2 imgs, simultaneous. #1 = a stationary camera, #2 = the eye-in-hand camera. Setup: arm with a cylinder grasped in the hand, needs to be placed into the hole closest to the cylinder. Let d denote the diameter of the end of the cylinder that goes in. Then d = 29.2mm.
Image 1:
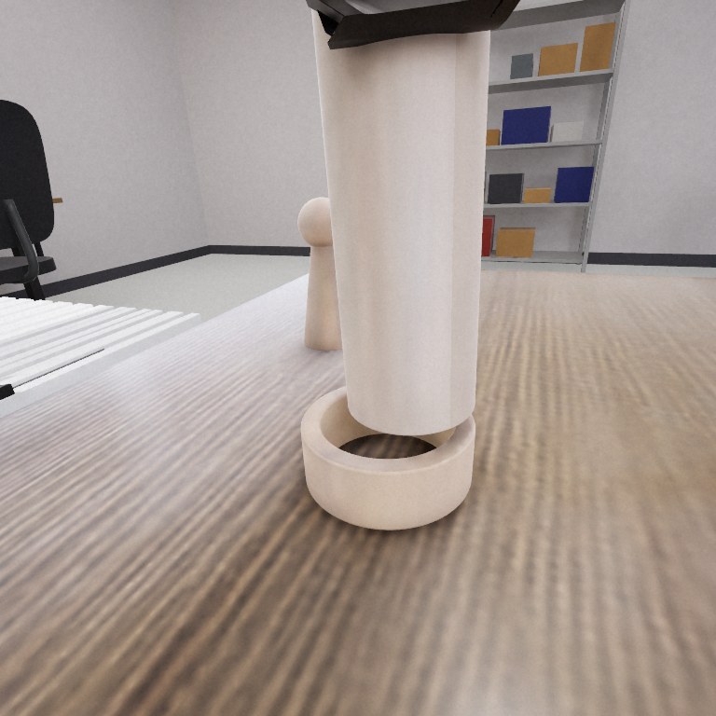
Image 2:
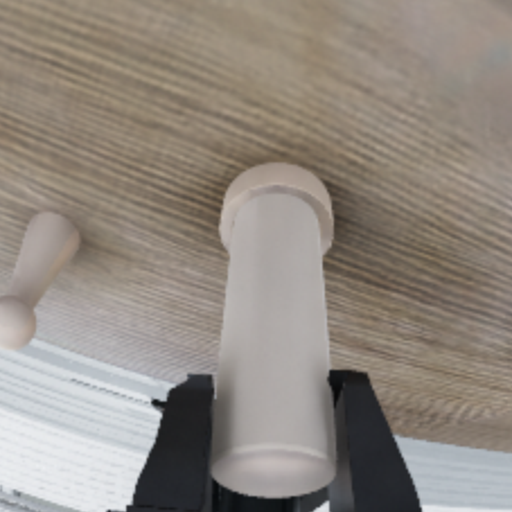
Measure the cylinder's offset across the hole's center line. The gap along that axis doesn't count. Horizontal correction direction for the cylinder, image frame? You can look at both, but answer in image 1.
left

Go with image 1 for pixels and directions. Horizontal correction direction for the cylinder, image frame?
left

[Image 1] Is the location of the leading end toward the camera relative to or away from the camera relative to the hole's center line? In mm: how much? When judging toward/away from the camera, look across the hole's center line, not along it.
Away, 1 mm

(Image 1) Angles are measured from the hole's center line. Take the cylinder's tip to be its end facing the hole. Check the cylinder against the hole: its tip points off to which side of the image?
Right

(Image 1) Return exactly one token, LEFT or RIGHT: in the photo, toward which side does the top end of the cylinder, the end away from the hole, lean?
LEFT
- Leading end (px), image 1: (410, 401)
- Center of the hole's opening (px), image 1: (386, 416)
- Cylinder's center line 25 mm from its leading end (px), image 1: (407, 297)
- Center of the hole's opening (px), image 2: (276, 233)
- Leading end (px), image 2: (276, 226)
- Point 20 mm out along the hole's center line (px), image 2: (276, 271)
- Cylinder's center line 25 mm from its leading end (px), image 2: (275, 278)
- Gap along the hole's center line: 4 mm
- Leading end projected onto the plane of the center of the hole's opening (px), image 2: (276, 220)
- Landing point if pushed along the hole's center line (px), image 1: (410, 415)

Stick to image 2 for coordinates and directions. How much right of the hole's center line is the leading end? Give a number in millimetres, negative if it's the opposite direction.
0
